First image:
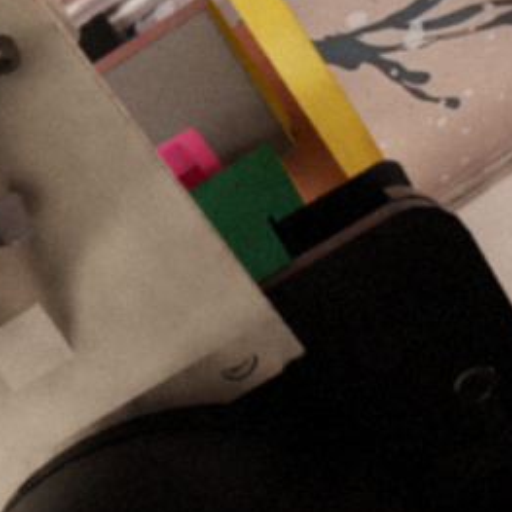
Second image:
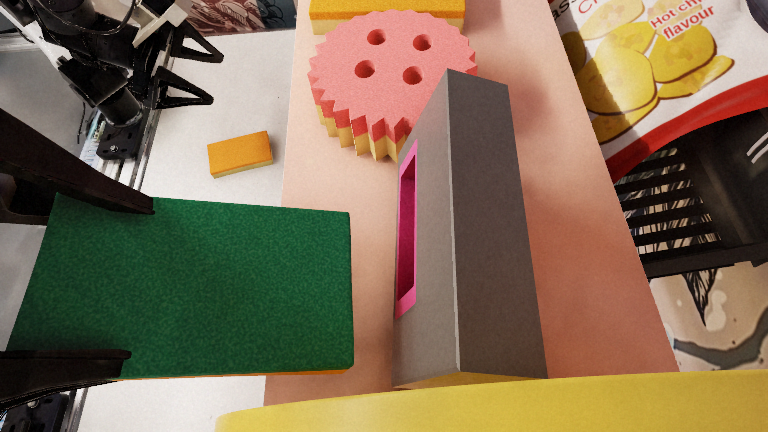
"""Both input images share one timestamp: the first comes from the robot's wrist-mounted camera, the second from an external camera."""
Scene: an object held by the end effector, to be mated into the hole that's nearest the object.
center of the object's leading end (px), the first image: (205, 209)
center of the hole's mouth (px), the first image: (125, 203)
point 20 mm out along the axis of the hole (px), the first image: (119, 227)
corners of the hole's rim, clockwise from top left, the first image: (39, 223), (180, 139), (211, 182), (73, 262)
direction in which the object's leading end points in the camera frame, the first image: [-0.14, -0.35, 0.92]
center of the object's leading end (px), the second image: (347, 290)
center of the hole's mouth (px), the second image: (406, 225)
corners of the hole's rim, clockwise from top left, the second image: (415, 153), (414, 288), (397, 301), (400, 176)
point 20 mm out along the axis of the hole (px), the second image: (366, 218)
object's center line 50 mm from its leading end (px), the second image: (227, 288)
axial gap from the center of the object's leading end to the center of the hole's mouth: 24.0 mm
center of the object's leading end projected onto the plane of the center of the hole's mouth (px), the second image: (398, 297)
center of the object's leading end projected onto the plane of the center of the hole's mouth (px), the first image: (205, 181)

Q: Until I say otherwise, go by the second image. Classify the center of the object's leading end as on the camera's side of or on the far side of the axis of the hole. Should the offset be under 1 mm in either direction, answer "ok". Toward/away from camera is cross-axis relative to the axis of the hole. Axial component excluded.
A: camera's side

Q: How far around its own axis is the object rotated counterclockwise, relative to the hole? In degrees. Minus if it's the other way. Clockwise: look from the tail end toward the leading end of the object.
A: -1

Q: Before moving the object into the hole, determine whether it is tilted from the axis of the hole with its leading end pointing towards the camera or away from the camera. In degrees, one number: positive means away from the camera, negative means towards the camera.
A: +4

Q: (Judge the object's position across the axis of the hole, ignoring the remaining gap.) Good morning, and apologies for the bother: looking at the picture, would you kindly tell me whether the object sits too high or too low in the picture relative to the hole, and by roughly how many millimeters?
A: Too low, by 33.7 mm
